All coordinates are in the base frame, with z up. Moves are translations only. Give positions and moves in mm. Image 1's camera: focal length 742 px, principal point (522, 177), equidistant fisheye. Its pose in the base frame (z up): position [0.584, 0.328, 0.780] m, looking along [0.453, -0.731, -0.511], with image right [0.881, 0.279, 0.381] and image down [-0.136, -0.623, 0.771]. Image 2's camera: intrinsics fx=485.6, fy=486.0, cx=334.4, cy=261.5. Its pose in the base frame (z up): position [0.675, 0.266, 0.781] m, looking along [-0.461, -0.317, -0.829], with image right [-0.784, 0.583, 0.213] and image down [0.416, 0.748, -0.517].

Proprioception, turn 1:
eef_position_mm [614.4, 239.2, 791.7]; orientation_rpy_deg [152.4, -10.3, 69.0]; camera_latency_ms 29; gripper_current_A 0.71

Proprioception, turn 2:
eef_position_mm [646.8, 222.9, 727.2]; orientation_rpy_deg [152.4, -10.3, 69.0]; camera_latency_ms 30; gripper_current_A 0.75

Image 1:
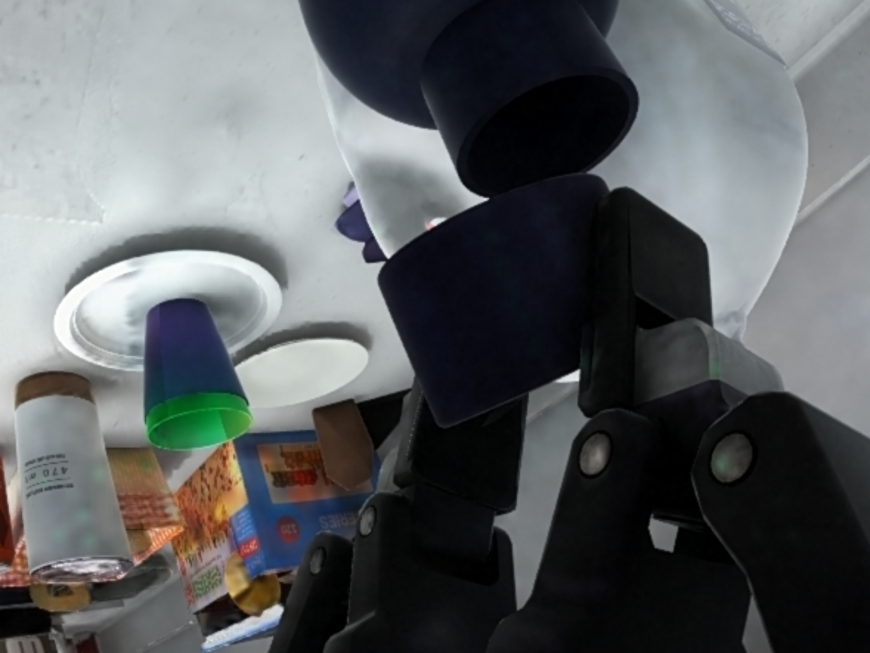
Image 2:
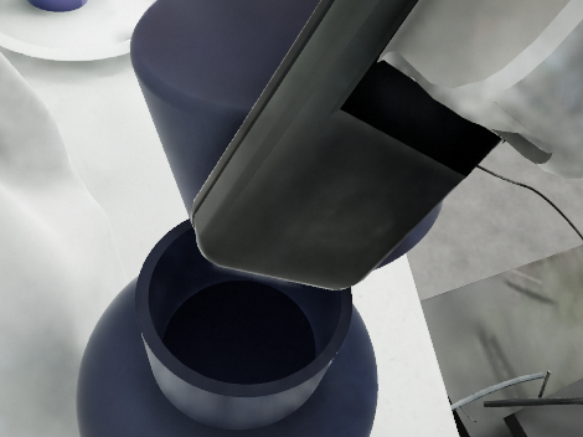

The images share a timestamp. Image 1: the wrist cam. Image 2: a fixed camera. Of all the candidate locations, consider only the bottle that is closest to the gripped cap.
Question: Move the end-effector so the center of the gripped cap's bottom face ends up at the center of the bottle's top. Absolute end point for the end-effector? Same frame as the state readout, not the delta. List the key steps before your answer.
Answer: Now at [646.8, 222.9, 727.2]
Move by [15.7, 6.4, -13.3]
x: 646.8 + 15.7 = 662.5
y: 222.9 + 6.4 = 229.3
z: 727.2 - 13.3 = 713.9
Answer: [662.5, 229.3, 713.9]

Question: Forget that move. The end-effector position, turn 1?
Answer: [614.4, 239.2, 791.7]

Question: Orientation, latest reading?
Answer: [152.4, -10.3, 69.0]

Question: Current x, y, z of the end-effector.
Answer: [646.8, 222.9, 727.2]

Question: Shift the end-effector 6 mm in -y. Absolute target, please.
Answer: [646.8, 216.9, 727.2]
